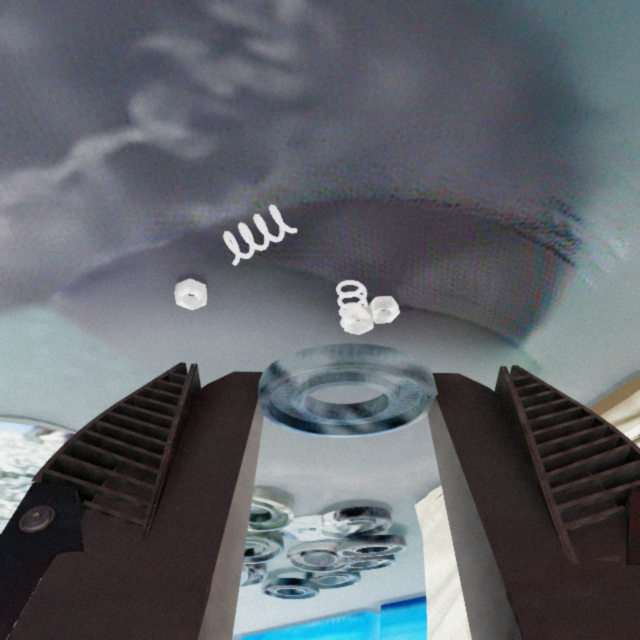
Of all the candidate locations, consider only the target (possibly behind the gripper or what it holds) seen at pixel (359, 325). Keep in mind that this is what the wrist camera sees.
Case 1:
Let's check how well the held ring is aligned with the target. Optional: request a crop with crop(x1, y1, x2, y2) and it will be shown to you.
crop(220, 290, 450, 520)
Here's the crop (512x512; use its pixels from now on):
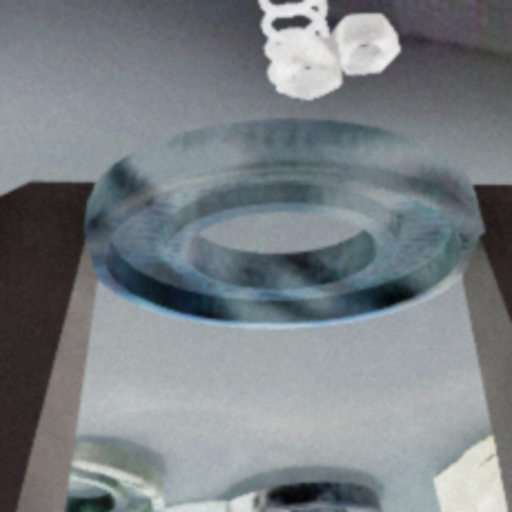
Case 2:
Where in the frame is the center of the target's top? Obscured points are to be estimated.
(310, 78)
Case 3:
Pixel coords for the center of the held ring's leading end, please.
(280, 215)
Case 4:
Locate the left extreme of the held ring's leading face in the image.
(90, 226)
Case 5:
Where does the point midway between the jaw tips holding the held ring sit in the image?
(278, 189)
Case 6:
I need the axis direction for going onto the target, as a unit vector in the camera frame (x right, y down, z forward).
[-0.05, -0.74, 0.67]
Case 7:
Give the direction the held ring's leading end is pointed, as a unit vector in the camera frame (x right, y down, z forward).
[0.00, -0.84, 0.55]
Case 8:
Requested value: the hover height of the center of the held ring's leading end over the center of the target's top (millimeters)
23
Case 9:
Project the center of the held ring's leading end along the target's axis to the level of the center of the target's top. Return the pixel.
(264, 75)
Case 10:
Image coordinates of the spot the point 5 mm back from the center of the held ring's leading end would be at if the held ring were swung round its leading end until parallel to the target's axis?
(284, 250)
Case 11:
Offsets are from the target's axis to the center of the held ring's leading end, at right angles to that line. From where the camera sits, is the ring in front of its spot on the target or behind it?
in front
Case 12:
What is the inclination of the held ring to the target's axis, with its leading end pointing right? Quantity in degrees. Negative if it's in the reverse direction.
4.0
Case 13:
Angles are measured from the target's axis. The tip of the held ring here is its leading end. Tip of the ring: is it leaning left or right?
Right.
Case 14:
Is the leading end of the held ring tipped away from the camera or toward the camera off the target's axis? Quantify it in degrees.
8.5° toward
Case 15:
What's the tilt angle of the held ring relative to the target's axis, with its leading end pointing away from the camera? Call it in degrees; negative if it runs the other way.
-8.5
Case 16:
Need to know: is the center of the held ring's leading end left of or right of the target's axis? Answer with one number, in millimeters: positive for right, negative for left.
-6
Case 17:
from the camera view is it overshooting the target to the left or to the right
to the left
